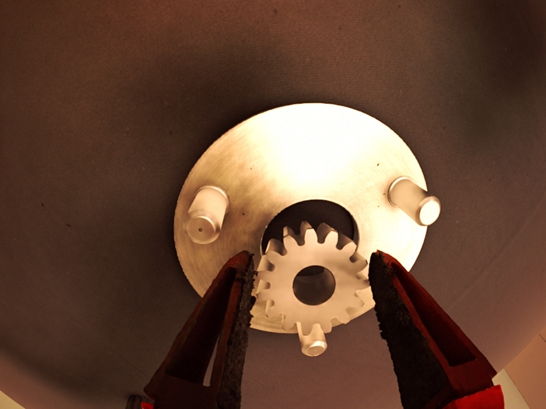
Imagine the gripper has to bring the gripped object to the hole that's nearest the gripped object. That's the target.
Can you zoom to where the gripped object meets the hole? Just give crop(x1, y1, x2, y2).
crop(200, 120, 430, 350)
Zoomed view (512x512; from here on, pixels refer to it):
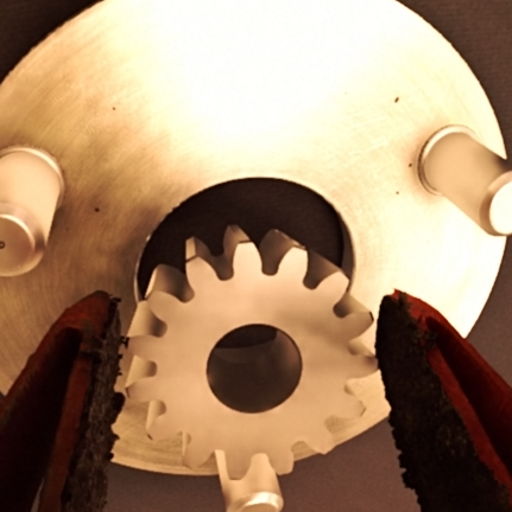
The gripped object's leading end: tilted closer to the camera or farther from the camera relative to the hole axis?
Farther
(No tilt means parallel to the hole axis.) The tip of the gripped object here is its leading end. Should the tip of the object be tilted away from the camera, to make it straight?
No
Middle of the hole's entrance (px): (249, 282)
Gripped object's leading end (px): (240, 327)
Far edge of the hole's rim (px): (274, 360)
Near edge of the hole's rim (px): (217, 184)
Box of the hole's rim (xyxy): [136, 178, 353, 366]
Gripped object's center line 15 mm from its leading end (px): (248, 350)
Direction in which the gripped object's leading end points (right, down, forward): [0.04, -0.03, 1.00]
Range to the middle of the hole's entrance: 13.1 cm
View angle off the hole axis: 34.8°
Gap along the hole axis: 15.1 mm
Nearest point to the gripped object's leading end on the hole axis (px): (263, 321)
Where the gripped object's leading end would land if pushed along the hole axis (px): (228, 287)
